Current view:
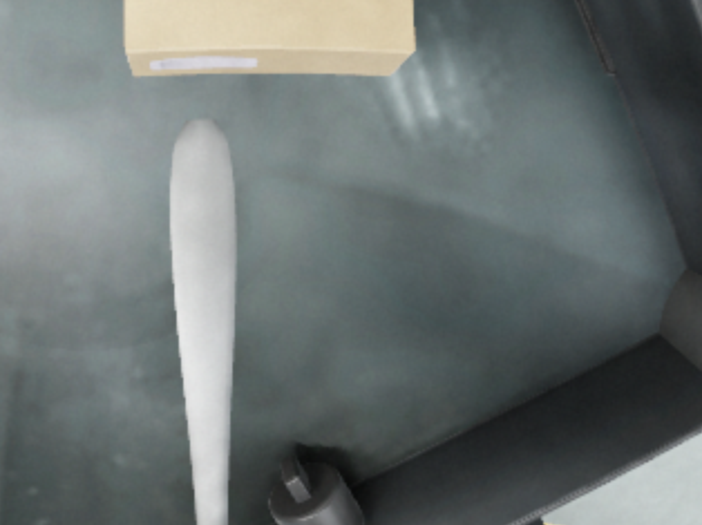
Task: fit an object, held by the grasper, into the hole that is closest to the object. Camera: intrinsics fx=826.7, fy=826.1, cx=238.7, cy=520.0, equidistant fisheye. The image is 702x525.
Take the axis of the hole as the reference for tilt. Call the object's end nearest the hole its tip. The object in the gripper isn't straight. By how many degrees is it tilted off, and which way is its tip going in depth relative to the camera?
5°, tip toward the camera

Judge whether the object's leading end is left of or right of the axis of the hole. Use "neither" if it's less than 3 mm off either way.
neither

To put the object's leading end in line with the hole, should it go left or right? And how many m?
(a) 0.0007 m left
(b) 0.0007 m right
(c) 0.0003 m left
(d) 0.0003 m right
b

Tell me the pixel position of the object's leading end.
(200, 119)

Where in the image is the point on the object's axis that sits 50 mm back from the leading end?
(207, 407)

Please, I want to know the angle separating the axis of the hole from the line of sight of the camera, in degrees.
75°

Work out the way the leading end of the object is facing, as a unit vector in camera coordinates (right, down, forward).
[-0.02, -0.93, -0.37]

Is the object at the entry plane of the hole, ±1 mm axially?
No

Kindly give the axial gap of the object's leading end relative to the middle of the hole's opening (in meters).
0.0114 m

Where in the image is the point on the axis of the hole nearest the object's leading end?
(205, 124)

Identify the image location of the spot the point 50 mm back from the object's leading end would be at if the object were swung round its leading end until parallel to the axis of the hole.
(208, 412)

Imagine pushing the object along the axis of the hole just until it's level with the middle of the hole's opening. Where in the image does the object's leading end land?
(199, 56)

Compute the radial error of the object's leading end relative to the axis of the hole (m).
0.0044 m
